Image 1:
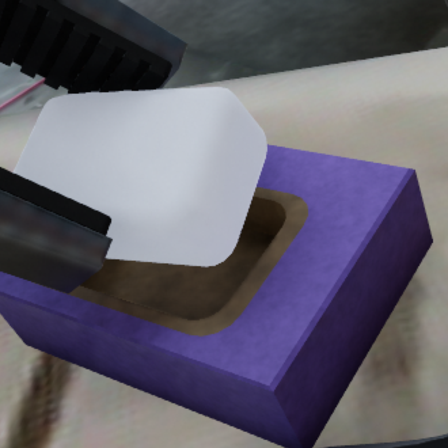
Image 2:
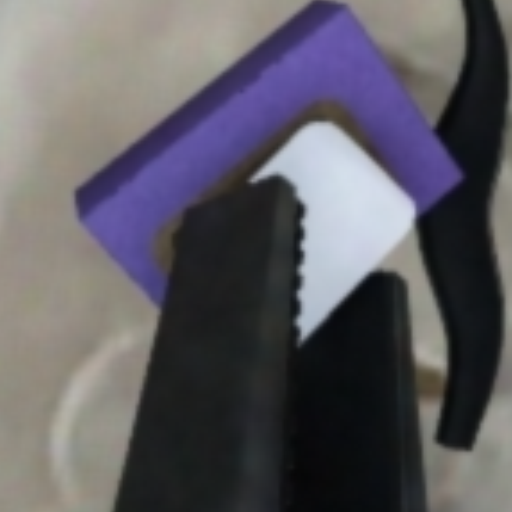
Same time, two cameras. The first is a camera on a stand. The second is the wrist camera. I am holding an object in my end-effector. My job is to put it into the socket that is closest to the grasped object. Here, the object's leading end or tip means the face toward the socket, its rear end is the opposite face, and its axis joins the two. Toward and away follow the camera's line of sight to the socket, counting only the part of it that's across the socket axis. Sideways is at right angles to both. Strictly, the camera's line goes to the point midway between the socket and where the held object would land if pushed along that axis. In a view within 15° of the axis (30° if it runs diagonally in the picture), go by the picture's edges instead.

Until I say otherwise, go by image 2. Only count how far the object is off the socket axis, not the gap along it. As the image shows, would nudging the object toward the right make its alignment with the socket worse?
No

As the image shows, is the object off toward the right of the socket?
No

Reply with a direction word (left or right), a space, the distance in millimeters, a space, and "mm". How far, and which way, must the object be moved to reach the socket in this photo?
right 2 mm

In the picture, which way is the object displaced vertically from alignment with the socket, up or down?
Up

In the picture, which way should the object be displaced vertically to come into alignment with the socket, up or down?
Down

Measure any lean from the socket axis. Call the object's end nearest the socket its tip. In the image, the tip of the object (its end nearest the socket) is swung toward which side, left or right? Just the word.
left

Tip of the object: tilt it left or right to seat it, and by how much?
Right by 8°

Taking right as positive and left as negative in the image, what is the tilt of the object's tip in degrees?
-8°

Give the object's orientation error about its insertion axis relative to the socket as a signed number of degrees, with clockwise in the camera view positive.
-9°

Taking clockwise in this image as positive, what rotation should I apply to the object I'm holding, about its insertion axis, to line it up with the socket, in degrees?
+9°

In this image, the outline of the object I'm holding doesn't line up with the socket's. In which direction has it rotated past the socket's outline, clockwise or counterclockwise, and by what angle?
Counterclockwise, 9°.

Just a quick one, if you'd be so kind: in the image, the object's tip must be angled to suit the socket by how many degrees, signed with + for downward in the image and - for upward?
+13°
